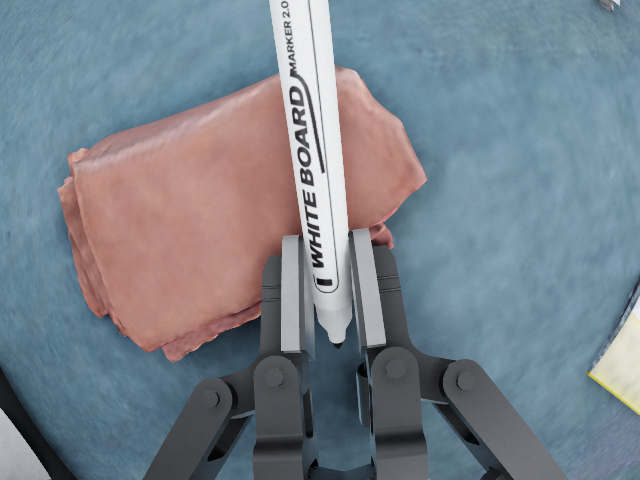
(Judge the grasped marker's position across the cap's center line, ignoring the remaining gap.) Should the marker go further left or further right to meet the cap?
right

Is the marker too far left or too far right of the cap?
left

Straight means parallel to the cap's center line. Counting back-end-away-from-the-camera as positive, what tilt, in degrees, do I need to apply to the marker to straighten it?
14 degrees
